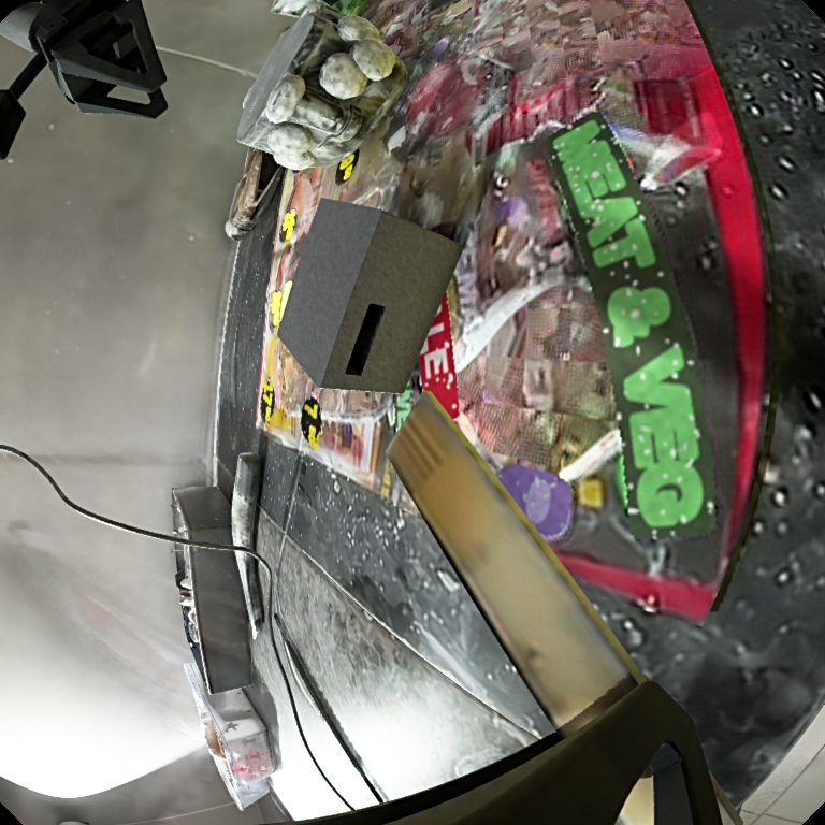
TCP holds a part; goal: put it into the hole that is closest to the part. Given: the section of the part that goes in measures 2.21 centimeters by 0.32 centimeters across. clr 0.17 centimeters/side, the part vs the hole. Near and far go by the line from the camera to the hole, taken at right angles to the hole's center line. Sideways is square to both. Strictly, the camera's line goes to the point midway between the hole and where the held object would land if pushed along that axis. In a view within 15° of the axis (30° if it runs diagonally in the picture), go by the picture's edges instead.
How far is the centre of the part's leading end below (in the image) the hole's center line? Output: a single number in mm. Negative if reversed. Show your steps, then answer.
Leading end at [406, 421], hole at [365, 340]
Gap along the axis ≈ 33.9 mm
Pushed straight in, it lands at [350, 367]
Its miss has a component of 29.3 px toward the bottom of the picture
Scale that way ≈ 3.02 px/mm
Offset = 29.3 / 3.02 = 9.7 mm
Answer: 9.7

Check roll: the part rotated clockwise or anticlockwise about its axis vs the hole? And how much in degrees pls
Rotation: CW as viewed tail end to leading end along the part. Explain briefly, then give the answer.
Across its leading end, its midline runs from [387, 450] to [426, 390]
Matched to the hole, that would run from [389, 450] to [424, 390]
So it's rolled about 5° clockwise
Answer: Clockwise, 5 degrees
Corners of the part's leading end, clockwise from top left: [422, 389], [430, 391], [391, 450], [383, 450]
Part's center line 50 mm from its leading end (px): [510, 575]
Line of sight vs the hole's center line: 38 degrees
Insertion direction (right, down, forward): [-0.56, -0.52, 0.65]
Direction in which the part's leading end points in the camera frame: [-0.45, -0.64, 0.63]
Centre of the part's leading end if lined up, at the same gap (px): [424, 390]
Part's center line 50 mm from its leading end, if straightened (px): [538, 550]
